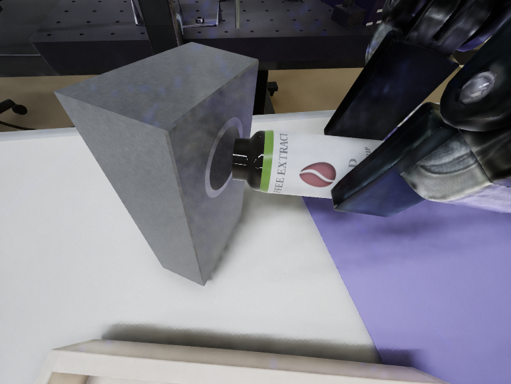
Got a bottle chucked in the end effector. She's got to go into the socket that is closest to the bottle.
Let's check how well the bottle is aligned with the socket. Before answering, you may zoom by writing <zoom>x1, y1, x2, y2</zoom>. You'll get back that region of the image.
<zoom>180, 40, 430, 290</zoom>
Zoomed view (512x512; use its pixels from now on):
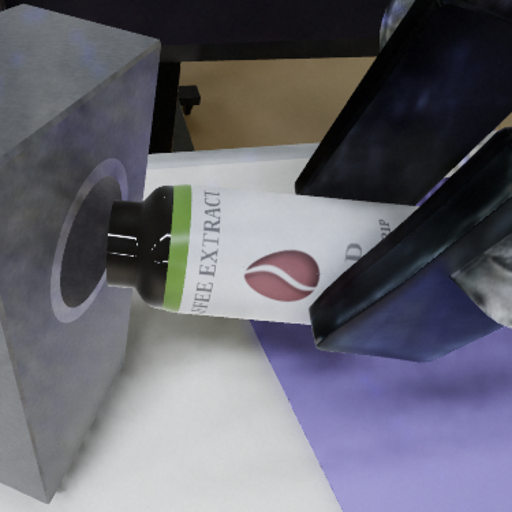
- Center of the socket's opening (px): (94,244)
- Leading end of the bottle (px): (111,243)
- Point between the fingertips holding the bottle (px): (348,268)
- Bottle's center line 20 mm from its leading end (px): (217,253)
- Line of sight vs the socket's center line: 71°
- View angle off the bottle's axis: 84°
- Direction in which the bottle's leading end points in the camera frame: [-1.00, -0.09, -0.02]
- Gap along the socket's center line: 3.8 mm
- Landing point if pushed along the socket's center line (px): (93,237)
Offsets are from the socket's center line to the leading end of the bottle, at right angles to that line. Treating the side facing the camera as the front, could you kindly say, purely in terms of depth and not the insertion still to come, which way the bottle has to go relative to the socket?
Toward the back
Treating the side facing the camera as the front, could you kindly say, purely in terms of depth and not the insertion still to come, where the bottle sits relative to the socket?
In front of it
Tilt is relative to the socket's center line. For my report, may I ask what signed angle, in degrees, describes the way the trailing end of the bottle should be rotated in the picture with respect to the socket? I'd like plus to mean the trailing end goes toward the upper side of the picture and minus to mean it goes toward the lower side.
-14°
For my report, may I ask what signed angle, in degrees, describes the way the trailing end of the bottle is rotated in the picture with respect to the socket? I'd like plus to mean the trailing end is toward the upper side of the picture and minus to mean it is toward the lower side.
+14°
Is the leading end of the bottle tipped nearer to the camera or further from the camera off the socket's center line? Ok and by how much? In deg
11° nearer
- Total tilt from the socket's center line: 18°
